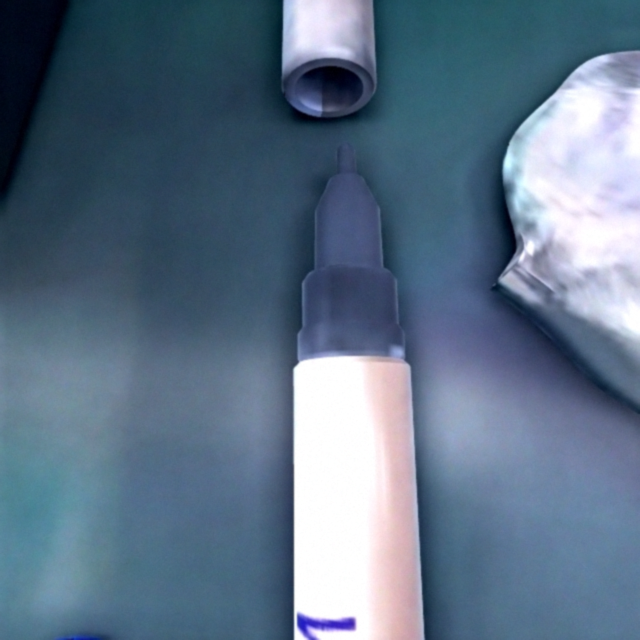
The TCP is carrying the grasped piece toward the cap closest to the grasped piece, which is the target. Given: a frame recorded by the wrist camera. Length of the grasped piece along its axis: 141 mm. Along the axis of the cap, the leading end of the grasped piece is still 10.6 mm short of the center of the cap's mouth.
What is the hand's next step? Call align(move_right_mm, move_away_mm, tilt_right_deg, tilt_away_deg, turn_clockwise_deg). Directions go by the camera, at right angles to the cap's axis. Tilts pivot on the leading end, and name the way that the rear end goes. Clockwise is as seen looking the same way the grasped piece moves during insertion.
align(-2.5, 2.2, 0, 1, 0)

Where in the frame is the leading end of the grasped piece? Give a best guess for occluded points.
[345, 142]

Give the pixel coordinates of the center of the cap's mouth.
[329, 90]

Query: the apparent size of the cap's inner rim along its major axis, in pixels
69 px

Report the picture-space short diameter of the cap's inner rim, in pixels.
45 px

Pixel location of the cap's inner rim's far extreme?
[329, 111]

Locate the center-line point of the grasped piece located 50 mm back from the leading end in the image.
[354, 482]

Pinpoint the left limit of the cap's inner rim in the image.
[294, 91]

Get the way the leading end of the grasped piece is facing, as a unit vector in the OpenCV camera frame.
[-0.01, -0.98, 0.20]

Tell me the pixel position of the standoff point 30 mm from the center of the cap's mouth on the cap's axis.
[331, 267]

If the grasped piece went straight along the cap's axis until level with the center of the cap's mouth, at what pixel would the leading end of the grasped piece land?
[344, 80]

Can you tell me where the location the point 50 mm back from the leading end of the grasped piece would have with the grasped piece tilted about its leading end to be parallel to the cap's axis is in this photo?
[351, 481]

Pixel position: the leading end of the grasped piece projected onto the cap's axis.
[329, 150]
